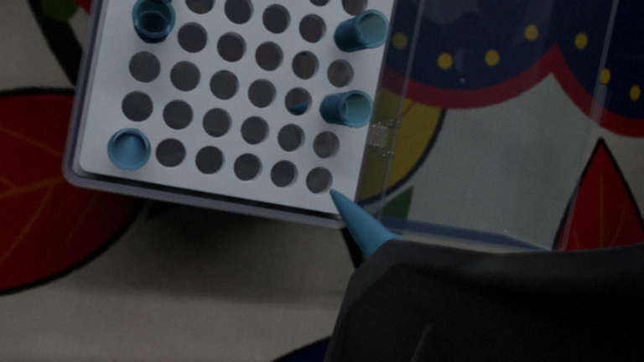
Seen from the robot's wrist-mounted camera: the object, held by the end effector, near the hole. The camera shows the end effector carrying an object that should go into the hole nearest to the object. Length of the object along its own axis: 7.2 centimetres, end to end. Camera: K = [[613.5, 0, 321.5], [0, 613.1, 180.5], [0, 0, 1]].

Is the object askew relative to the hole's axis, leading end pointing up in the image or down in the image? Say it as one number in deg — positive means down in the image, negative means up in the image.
-9

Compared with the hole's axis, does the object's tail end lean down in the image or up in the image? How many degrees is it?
Down, 9°

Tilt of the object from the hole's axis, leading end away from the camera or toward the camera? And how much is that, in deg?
Away, 3°

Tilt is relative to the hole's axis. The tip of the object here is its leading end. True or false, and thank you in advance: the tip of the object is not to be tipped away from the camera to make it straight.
True

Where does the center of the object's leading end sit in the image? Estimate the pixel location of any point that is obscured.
(331, 191)

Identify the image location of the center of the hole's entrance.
(319, 181)

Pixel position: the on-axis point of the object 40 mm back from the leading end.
(370, 235)

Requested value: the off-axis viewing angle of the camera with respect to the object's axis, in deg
18°

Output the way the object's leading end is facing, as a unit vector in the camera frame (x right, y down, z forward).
[-0.18, -0.21, 0.96]

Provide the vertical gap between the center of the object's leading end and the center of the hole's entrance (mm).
12.6 mm

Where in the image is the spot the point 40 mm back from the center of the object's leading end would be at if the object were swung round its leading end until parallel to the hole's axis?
(390, 211)

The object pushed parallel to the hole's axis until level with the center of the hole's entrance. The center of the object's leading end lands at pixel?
(318, 186)

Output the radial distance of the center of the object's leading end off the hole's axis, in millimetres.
1.6 mm
